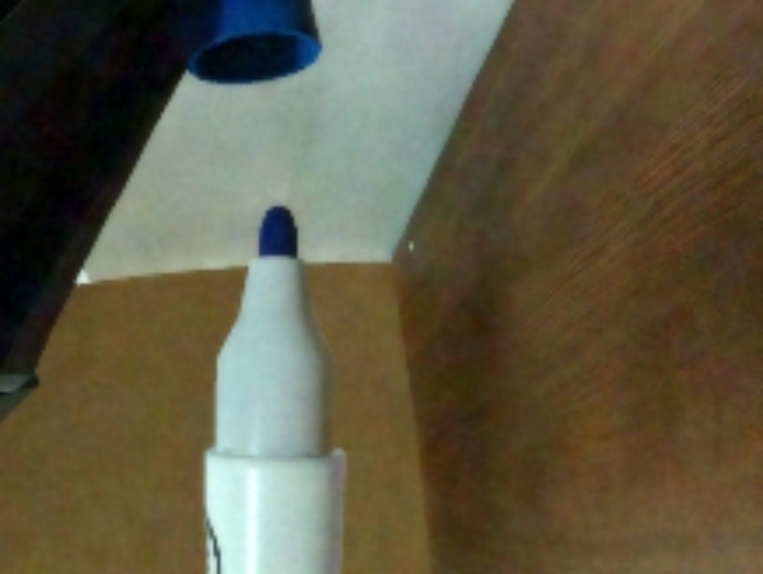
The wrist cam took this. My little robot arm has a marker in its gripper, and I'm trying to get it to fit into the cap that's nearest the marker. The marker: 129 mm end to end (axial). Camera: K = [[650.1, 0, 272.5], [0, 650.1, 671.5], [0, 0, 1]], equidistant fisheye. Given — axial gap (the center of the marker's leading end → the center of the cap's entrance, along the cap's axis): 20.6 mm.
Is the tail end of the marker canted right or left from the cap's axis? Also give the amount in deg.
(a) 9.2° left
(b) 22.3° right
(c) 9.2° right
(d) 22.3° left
a

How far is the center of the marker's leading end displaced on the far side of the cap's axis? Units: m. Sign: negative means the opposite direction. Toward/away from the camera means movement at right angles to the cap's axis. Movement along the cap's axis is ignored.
-0.0037

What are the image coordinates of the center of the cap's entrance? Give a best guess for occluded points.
[254, 58]

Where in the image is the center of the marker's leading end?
[278, 204]

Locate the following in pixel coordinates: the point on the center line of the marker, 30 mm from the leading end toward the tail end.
[274, 471]

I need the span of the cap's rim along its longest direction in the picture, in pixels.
119 px

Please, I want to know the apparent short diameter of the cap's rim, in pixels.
47 px

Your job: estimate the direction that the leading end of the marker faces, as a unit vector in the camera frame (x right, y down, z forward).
[0.01, -0.89, -0.45]

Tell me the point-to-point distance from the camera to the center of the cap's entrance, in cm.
8.5 cm

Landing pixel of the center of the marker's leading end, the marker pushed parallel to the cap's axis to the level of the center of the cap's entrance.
[250, 46]
